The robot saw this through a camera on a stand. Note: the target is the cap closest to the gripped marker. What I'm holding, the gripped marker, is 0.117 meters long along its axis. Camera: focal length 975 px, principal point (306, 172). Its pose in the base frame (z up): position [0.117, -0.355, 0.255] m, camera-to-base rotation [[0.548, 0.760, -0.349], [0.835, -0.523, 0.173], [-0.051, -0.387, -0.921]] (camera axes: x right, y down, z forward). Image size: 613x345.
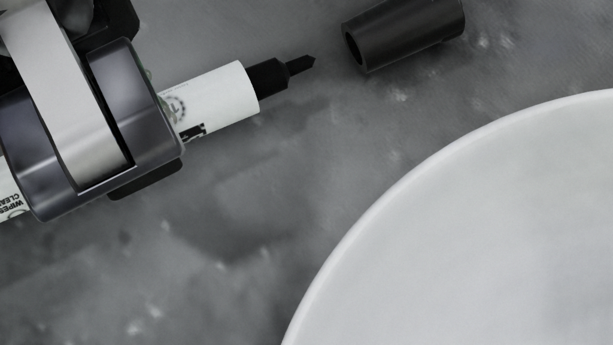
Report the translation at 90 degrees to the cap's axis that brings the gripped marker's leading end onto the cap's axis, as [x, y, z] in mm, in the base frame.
[0.4, 0.0, -3.9]

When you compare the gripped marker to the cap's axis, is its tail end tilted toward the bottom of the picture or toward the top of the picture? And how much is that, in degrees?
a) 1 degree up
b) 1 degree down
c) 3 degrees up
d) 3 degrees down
c

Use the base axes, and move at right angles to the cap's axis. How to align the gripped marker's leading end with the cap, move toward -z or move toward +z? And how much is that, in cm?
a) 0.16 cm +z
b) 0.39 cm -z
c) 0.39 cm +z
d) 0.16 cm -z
b

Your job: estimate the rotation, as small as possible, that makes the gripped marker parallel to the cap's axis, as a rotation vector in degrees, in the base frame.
[3, 0, 1]

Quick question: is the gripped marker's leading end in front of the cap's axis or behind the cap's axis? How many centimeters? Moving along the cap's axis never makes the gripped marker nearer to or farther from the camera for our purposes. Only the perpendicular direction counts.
In front, 0.33 cm

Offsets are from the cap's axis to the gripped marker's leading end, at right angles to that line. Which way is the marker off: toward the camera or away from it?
Toward the camera, 3.3 mm.

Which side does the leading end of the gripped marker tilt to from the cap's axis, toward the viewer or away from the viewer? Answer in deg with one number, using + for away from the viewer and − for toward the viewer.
2

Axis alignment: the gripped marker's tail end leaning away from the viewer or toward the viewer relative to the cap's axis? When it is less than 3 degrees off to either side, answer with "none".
none

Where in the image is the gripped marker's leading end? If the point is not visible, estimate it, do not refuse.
(315, 58)

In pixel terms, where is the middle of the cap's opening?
(353, 48)

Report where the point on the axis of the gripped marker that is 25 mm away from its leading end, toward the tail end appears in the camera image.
(234, 91)

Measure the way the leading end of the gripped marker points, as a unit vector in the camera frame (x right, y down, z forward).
[0.90, -0.39, 0.17]

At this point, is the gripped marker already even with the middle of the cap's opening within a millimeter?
No

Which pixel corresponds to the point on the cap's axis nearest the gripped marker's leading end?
(317, 65)

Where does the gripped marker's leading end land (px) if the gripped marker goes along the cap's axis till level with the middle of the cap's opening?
(352, 40)
